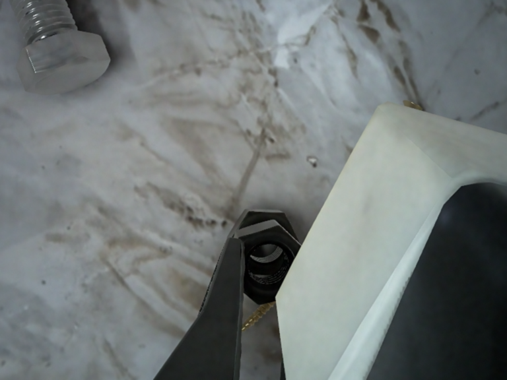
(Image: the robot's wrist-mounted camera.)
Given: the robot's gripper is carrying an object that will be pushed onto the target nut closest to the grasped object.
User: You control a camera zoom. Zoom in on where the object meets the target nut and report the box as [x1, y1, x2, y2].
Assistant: [180, 170, 350, 340]
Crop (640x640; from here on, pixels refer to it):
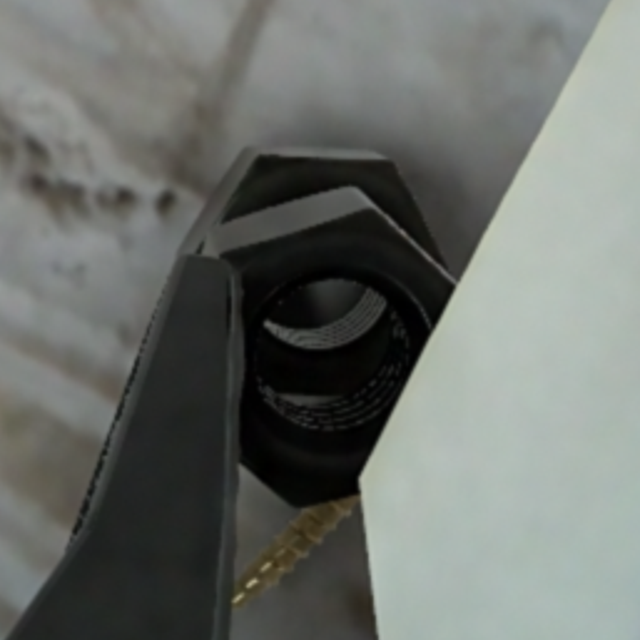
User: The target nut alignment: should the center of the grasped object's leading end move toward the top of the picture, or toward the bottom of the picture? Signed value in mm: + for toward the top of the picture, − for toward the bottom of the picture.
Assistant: +2.3
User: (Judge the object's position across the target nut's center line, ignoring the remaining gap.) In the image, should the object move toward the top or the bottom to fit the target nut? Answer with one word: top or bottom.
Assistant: top
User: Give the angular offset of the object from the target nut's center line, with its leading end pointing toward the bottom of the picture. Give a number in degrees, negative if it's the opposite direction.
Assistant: -4
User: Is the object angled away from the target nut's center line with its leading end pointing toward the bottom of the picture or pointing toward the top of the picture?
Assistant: Up
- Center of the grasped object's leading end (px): (314, 325)
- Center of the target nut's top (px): (320, 278)
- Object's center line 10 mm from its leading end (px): (332, 357)
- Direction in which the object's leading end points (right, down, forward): [-0.12, -0.11, 0.99]
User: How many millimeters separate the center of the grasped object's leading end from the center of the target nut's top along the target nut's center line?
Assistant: Can't tell exactly when looking along the axis: roughly 0 to 18 mm. A look from the side would settle it.
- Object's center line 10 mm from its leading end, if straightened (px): (333, 347)
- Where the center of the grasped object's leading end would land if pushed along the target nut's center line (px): (296, 305)
